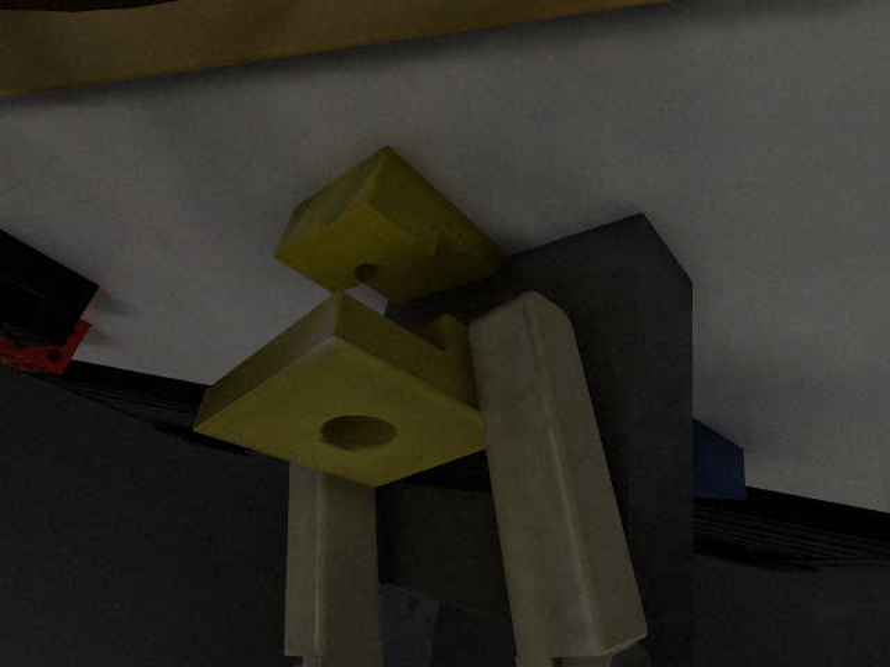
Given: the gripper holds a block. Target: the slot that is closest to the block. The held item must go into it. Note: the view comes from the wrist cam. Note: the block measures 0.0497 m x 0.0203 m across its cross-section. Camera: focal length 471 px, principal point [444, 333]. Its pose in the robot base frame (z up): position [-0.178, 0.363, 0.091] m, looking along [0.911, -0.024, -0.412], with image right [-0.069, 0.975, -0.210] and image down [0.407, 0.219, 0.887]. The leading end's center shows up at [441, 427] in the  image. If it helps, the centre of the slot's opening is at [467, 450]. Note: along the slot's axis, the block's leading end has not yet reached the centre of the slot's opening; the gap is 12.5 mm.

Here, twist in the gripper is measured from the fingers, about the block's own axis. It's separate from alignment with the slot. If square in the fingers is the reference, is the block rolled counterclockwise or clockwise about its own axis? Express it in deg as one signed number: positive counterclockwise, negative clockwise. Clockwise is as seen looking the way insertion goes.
+2
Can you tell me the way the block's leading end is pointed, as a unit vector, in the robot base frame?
[0.67, 0.74, 0.00]
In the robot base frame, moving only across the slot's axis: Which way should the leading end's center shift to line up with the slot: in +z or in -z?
+z
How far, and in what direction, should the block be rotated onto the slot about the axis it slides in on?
17 degrees clockwise
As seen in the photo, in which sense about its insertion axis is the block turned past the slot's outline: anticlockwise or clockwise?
anticlockwise
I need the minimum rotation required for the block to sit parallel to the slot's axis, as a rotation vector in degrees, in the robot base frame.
[0, 0, -1]
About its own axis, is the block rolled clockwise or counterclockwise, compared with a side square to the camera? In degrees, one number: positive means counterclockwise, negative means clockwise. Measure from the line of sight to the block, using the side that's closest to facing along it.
+35
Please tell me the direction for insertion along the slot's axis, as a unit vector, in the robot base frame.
[0.68, 0.74, 0.00]
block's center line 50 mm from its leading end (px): [267, 347]
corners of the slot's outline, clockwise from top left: [415, 415], [552, 410], [541, 498], [398, 483]
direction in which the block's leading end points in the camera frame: [0.68, 0.43, 0.59]
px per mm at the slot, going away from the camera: 2.6
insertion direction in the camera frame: [0.67, 0.44, 0.60]
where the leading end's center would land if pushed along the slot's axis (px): [471, 441]
